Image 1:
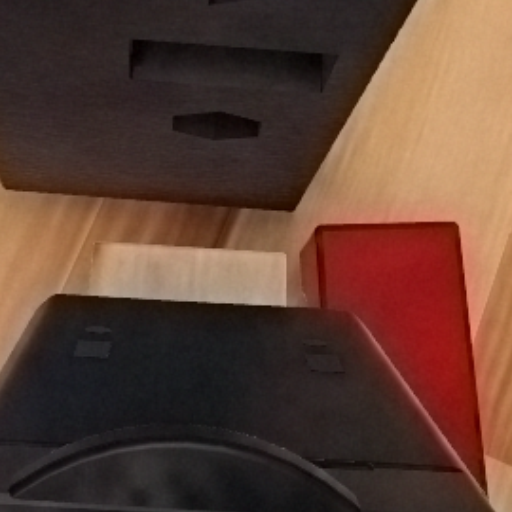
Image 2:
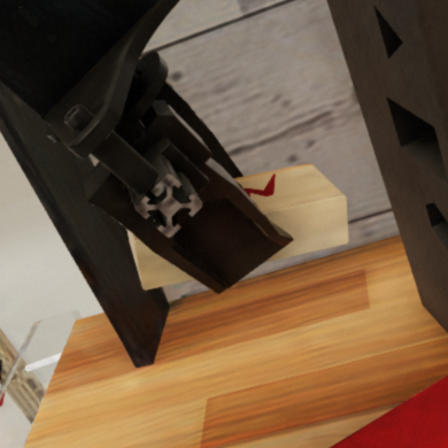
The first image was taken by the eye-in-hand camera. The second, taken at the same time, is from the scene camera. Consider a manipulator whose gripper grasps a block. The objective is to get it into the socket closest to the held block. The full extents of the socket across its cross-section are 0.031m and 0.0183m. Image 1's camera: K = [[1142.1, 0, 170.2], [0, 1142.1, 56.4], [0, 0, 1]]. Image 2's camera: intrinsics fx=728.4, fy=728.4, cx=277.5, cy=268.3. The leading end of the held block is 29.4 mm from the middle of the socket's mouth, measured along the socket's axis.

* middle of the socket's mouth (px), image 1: (229, 67)
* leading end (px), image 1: (187, 265)
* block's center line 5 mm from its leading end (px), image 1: (186, 296)
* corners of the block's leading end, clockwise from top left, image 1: (94, 236), (285, 248), (275, 293), (96, 281)
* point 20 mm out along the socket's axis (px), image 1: (222, 194)
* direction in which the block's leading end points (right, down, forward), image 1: [0.06, -0.80, 0.60]
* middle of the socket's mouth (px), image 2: (416, 138)
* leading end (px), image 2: (330, 201)
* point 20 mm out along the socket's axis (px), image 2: (355, 168)
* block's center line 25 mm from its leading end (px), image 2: (250, 217)
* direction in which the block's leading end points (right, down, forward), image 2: [0.95, -0.21, 0.22]
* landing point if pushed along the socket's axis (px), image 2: (416, 158)
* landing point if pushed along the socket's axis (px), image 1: (199, 83)
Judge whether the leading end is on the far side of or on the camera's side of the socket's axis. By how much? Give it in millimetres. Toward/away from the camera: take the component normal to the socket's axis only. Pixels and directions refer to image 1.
8 mm to the far side
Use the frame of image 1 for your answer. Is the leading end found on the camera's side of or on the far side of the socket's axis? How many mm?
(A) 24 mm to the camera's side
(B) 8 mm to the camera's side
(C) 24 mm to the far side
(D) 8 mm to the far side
D
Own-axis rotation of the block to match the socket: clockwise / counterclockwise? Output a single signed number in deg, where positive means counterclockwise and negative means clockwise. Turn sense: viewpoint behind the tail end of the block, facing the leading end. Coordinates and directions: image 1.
-1
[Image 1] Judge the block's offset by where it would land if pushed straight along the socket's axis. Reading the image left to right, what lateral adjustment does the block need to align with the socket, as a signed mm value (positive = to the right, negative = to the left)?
+4 mm
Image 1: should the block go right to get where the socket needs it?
yes
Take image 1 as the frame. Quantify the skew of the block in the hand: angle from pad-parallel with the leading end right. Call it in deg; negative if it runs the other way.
0
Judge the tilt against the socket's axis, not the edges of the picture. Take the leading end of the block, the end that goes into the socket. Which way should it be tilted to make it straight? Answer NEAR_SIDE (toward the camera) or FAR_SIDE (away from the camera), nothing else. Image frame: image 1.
NEAR_SIDE
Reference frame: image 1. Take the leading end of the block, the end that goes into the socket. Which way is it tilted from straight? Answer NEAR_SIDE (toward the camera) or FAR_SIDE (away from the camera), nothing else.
FAR_SIDE
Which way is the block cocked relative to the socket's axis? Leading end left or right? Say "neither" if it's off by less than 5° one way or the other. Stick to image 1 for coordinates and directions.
neither
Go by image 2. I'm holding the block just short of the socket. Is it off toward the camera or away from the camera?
It's off away from the camera.
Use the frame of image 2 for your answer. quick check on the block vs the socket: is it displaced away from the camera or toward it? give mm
away from the camera, 8 mm
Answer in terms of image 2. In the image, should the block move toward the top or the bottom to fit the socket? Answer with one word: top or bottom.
top
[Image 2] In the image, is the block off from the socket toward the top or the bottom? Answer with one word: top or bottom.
bottom
